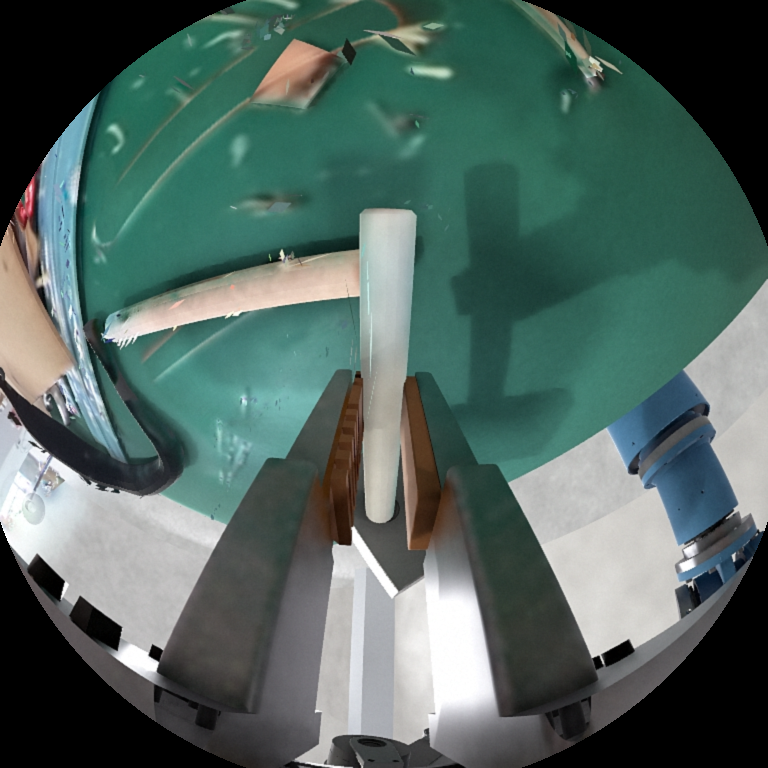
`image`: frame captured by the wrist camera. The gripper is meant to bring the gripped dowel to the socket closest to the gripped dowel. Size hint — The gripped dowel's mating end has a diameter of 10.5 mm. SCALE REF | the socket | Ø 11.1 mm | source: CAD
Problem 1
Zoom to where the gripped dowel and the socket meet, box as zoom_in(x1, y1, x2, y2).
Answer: zoom_in(330, 440, 440, 550)
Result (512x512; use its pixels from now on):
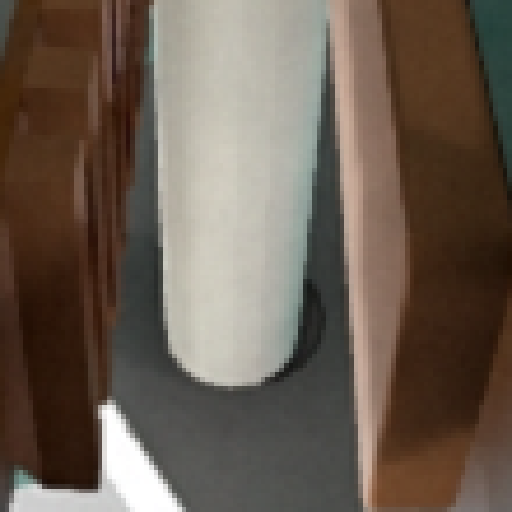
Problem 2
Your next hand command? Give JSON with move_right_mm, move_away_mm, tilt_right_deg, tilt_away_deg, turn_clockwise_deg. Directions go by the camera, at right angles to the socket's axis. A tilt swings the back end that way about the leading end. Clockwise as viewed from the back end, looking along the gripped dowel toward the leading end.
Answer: {"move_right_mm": 1.6, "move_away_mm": 2.5, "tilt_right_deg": 0, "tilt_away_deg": -9, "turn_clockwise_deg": 0}
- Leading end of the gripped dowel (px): (231, 337)
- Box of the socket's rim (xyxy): [183, 257, 319, 380]
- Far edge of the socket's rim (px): (254, 257)
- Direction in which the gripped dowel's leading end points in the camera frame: [-0.03, 0.83, 0.55]
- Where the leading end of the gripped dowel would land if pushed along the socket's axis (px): (231, 343)
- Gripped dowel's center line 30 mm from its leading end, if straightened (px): (237, 168)
